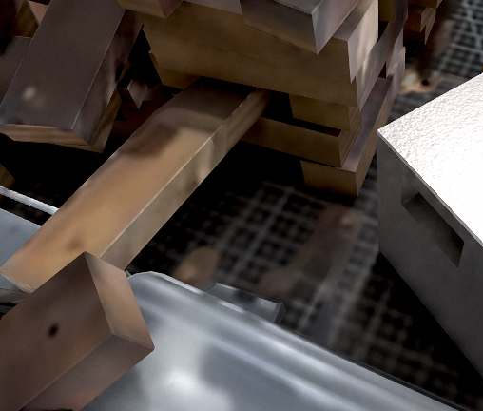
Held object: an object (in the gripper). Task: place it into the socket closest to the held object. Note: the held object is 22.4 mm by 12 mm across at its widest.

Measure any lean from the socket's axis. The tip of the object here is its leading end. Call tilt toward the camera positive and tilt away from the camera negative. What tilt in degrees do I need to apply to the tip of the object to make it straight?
-15°
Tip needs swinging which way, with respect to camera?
Away from the camera.
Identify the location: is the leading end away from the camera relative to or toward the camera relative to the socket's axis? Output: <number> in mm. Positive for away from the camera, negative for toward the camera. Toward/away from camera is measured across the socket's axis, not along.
-6
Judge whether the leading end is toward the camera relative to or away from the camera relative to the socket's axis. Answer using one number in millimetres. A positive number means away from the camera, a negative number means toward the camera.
-6
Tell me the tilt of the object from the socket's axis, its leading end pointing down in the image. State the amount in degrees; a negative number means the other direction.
-8
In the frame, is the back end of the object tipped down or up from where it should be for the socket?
down
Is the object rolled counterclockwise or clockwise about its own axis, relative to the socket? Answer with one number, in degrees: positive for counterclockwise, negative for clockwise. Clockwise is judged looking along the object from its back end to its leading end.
7
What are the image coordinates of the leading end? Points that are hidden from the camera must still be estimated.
(120, 298)
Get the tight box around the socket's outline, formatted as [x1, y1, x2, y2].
[401, 173, 464, 268]
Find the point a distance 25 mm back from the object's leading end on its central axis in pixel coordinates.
(20, 378)
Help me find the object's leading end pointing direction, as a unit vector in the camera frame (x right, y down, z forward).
[0.78, -0.63, 0.04]
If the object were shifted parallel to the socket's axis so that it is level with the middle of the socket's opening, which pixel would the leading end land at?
(396, 144)
